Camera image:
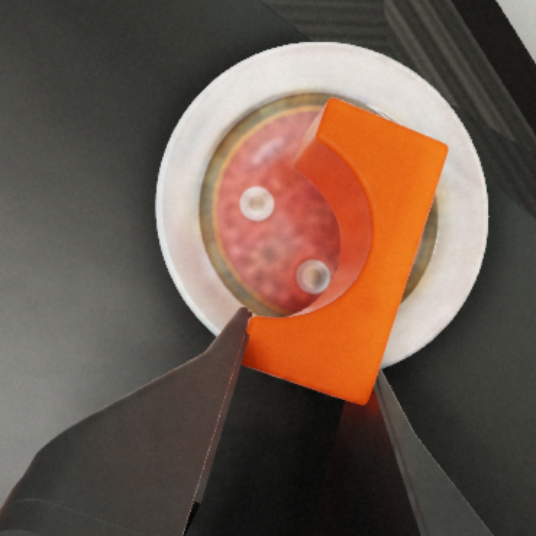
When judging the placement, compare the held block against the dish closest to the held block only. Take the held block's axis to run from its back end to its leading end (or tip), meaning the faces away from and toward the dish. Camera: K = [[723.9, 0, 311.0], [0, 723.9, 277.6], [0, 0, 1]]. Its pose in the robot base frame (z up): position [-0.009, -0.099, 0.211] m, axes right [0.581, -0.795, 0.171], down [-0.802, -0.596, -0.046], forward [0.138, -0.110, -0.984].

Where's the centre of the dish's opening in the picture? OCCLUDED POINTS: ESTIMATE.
[329, 208]
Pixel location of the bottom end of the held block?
[319, 263]
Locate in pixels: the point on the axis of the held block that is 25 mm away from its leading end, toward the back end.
[344, 250]
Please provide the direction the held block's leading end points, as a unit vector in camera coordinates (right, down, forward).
[-0.21, 0.09, 0.97]
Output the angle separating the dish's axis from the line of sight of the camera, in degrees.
14°
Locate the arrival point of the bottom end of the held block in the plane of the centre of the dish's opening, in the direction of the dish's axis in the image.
[317, 263]
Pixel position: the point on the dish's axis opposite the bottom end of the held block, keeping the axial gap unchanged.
[331, 207]
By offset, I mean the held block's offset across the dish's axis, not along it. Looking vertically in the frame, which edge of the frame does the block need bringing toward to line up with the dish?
The top edge
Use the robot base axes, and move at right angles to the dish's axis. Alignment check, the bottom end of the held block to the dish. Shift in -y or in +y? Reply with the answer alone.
+y
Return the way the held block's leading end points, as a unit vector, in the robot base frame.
[-0.05, 0.00, -1.00]
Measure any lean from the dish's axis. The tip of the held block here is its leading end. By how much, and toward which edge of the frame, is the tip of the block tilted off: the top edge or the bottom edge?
2° toward the bottom edge
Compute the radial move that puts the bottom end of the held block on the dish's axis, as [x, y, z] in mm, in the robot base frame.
[13.3, 5.8, 0.0]
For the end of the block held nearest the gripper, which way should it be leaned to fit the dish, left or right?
left
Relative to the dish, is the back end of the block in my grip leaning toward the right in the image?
Yes
